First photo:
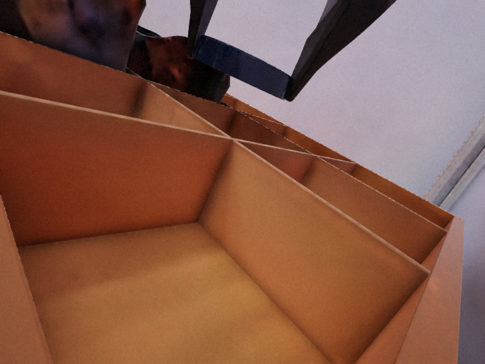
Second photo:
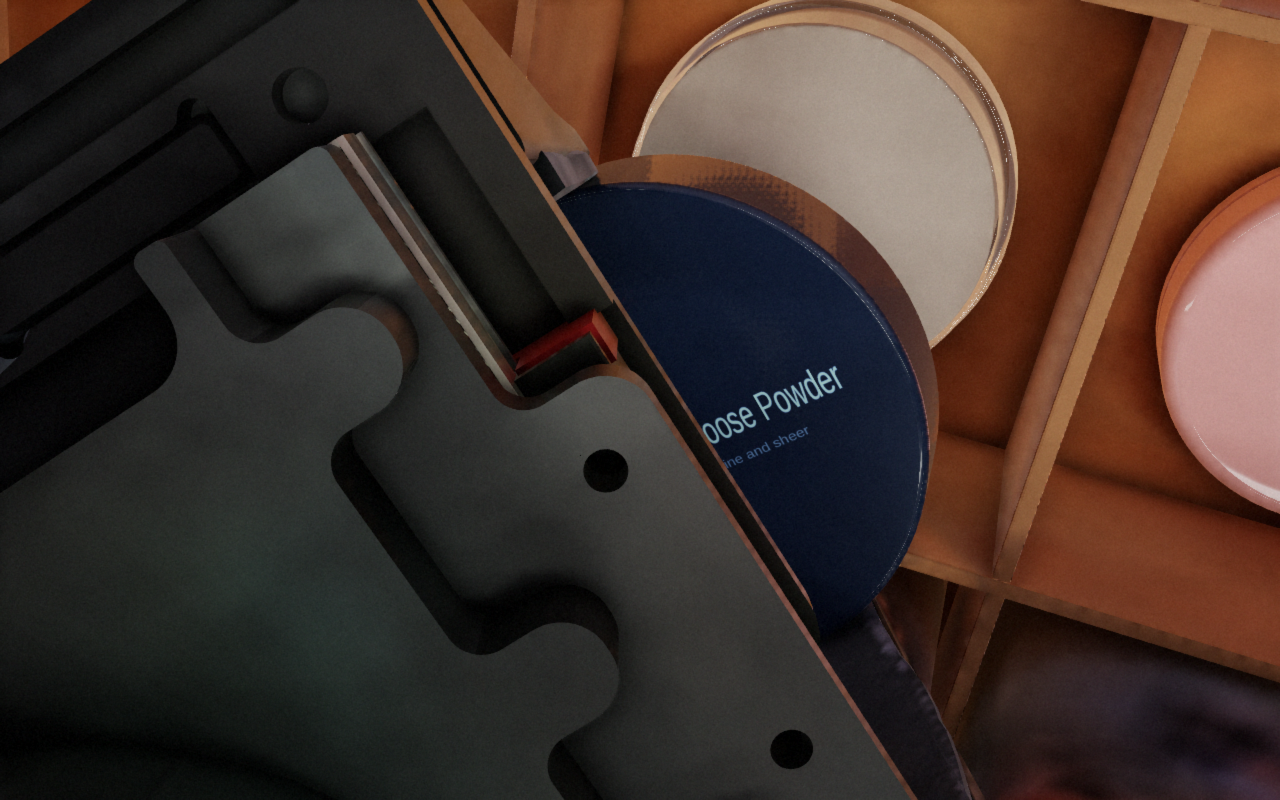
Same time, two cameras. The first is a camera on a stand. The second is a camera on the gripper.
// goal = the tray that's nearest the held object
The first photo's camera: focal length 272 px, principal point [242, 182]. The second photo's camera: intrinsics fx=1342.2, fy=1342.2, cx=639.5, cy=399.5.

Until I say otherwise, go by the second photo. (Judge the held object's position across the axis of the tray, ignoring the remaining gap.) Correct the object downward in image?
No
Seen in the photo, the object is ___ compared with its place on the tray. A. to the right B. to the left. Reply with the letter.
B
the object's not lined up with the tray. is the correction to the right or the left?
to the right
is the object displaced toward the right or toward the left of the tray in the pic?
toward the left
